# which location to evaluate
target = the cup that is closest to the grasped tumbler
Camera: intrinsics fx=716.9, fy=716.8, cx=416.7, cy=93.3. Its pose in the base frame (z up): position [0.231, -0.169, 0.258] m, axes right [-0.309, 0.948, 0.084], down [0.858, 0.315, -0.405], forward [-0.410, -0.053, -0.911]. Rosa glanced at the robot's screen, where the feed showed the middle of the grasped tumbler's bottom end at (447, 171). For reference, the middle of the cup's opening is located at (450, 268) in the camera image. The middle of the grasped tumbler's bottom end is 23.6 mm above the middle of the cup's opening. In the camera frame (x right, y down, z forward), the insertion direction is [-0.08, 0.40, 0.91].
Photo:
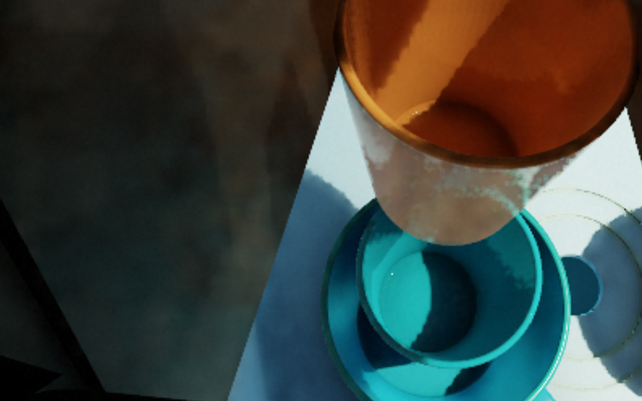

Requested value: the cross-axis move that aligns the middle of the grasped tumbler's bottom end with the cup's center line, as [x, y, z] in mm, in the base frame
[12.7, 7.5, 0.0]
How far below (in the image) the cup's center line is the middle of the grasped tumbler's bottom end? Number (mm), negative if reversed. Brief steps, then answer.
Leading end at (447, 171), cup at (450, 268)
Gap along the axis ≈ 23.6 mm
Pushed straight in, it lands at (435, 203)
Its miss has a component of 64.8 px up in the image
Scale that way ≈ 4.49 px/mm
Offset = 64.8 / 4.49 = 14.4 mm
So: -14.4
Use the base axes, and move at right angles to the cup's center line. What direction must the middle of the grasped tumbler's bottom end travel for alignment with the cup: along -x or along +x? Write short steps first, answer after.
Move right ≈ 3.2 mm, along [-0.31, 0.95, 0.00]
Move down in the image ≈ 14.4 mm, along [0.95, 0.31, 0.00]
x: 3.2 × -0.31 + 14.4 × 0.95 = 12.7 mm
So: +x
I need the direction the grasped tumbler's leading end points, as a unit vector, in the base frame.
[0.06, 0.04, -1.00]
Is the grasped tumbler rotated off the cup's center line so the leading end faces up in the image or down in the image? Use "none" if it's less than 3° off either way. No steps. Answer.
Down
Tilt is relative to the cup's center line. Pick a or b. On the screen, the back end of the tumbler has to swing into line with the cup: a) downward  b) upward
a
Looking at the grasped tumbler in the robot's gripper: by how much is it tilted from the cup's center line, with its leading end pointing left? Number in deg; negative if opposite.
-1
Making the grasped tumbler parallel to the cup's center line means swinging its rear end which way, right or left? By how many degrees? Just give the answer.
1° right
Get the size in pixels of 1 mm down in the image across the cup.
4.7
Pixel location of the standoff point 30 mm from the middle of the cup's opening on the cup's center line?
(471, 237)
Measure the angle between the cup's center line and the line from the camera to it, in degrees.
13
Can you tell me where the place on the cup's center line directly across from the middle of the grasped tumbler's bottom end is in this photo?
(465, 245)
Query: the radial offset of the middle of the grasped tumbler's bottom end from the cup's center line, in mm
14.8
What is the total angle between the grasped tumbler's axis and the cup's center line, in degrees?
4
